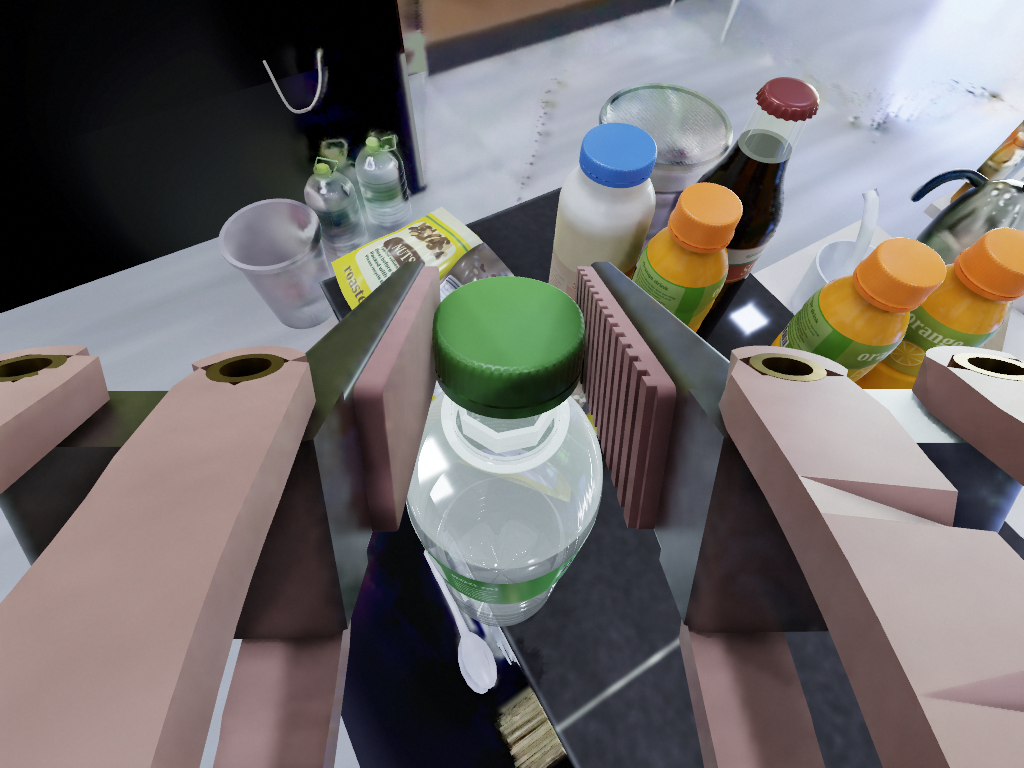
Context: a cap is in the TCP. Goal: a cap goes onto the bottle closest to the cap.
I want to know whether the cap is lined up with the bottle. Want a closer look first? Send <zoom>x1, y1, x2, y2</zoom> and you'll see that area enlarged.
<zoom>360, 200, 620, 460</zoom>
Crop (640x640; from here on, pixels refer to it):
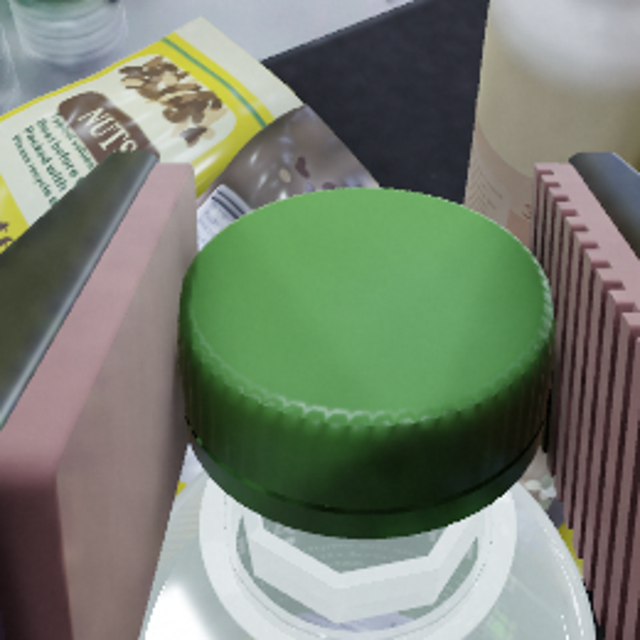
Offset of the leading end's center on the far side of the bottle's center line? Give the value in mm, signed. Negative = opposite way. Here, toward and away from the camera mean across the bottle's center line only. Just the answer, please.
-1.9
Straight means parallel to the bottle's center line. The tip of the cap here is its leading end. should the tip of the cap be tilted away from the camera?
yes
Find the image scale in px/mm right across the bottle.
10.9
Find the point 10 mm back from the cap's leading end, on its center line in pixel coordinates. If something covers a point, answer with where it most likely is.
[366, 306]
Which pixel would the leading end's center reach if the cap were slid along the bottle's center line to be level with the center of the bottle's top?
[361, 488]
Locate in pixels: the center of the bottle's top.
[359, 470]
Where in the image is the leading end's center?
[364, 402]
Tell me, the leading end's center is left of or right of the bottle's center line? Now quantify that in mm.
right, 0.2 mm
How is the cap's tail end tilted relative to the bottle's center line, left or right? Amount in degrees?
left, 1 degree
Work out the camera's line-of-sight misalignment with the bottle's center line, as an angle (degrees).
29 degrees
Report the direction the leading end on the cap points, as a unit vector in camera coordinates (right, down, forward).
[-0.02, 0.70, 0.72]
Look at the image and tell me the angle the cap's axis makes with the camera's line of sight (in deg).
46 degrees
